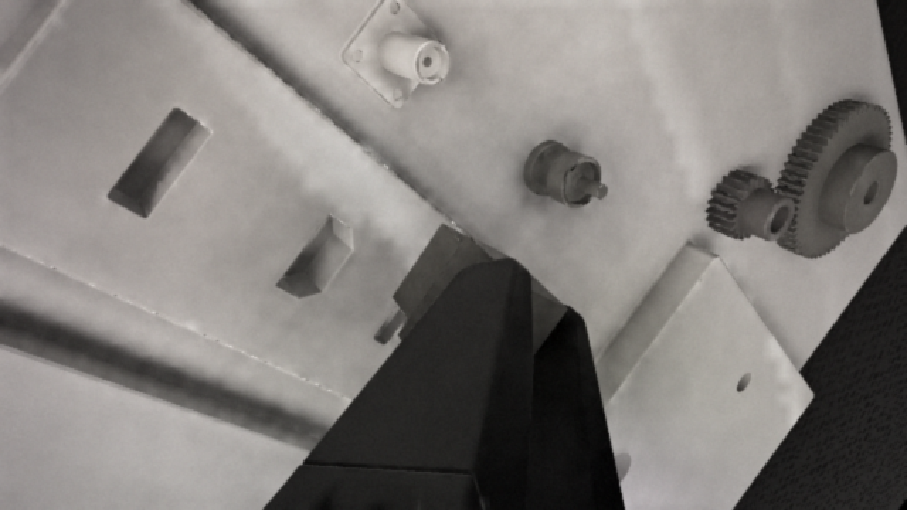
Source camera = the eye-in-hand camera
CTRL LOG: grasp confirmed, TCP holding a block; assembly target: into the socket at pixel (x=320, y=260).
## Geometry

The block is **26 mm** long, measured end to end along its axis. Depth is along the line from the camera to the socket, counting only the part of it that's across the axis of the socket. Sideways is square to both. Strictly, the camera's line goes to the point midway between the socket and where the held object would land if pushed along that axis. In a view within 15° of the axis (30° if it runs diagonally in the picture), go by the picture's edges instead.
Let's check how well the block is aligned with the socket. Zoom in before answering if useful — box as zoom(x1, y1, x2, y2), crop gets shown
zoom(260, 110, 520, 370)
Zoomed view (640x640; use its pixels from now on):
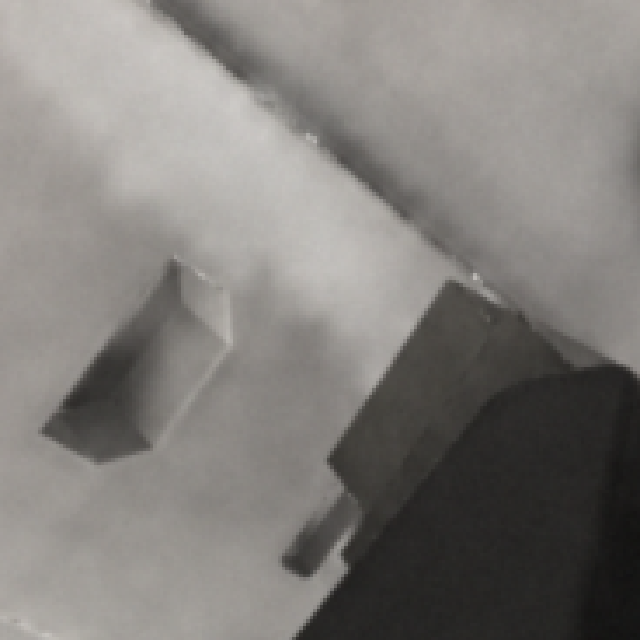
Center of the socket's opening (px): (150, 371)
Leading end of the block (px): (426, 389)
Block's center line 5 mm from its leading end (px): (454, 422)
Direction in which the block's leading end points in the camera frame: [-0.43, -0.47, 0.77]
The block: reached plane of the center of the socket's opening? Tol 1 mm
No
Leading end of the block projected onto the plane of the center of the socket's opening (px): (264, 262)
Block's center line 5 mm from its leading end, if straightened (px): (462, 416)
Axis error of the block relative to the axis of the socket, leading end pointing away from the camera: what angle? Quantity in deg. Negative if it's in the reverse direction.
1
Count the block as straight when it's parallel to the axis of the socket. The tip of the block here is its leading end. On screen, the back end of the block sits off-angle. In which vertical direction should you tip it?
Up
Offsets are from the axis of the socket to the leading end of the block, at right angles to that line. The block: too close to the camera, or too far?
Too far
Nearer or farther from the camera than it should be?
farther
